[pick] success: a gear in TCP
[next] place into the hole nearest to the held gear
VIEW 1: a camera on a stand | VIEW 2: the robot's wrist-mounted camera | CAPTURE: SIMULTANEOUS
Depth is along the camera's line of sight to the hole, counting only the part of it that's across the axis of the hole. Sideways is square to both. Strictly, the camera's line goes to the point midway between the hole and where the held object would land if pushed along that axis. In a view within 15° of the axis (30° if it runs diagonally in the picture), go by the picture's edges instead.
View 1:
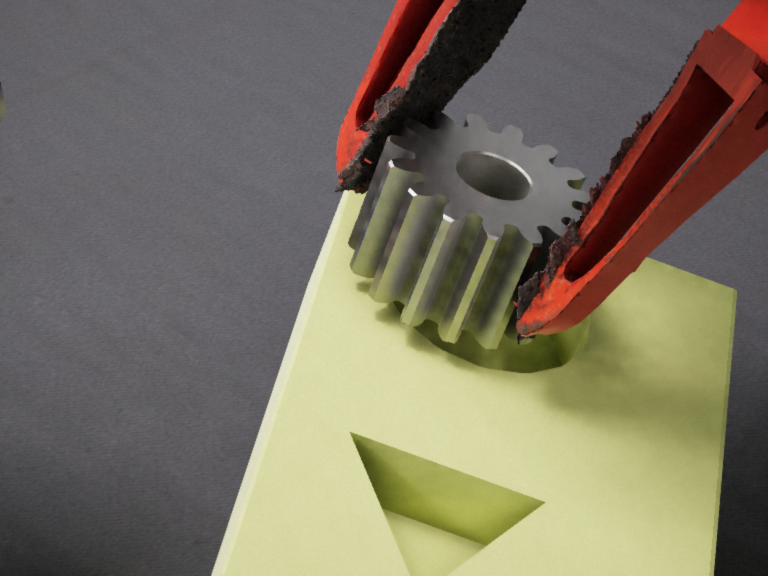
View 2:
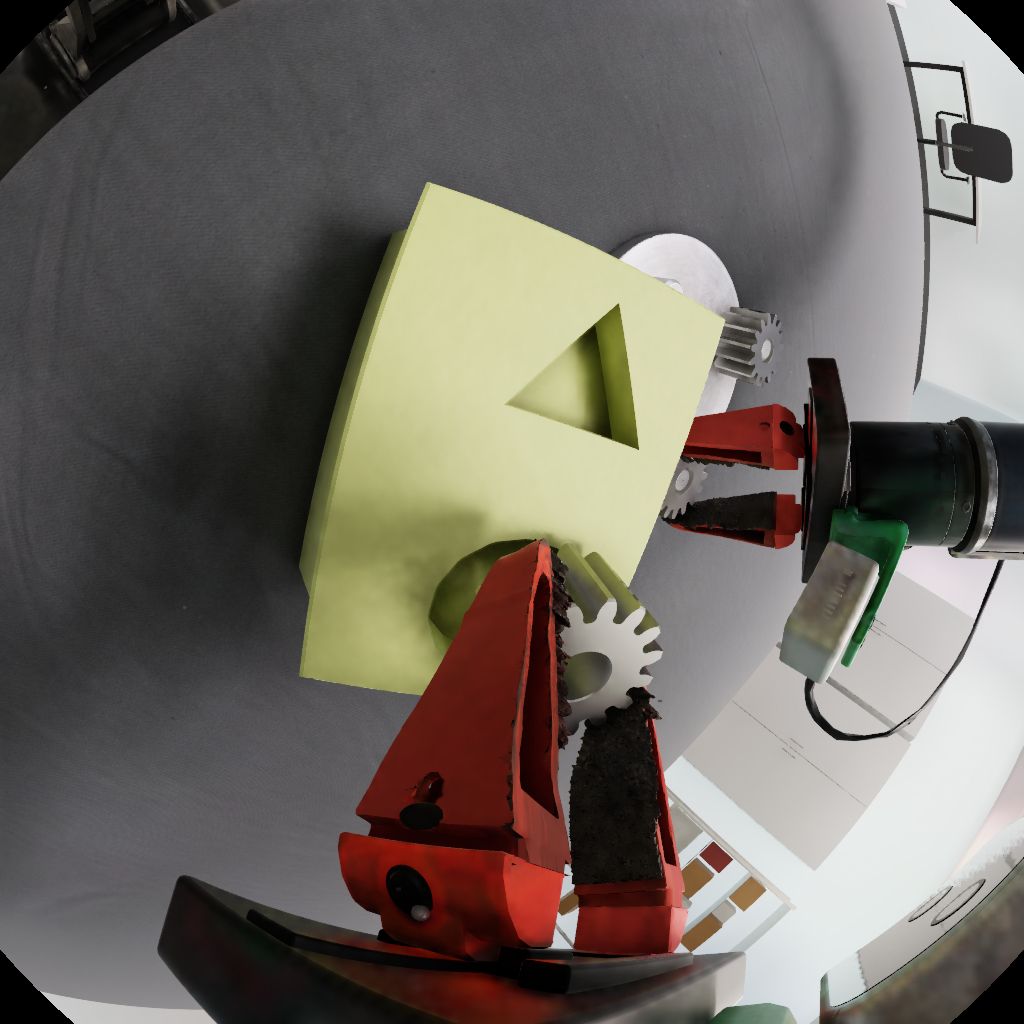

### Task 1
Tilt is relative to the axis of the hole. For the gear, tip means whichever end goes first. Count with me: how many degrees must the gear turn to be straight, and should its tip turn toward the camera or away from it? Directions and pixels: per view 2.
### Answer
4 degrees, away from the camera.
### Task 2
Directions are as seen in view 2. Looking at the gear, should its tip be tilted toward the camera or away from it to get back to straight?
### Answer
away
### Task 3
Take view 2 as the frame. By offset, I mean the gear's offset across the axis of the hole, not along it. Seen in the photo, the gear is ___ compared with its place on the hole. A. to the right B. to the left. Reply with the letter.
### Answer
A
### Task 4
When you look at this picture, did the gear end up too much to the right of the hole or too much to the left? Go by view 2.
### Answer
right
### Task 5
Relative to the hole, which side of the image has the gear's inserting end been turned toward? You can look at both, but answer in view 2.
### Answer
Right
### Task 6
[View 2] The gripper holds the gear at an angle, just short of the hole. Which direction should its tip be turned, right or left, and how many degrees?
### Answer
Left, 3 degrees
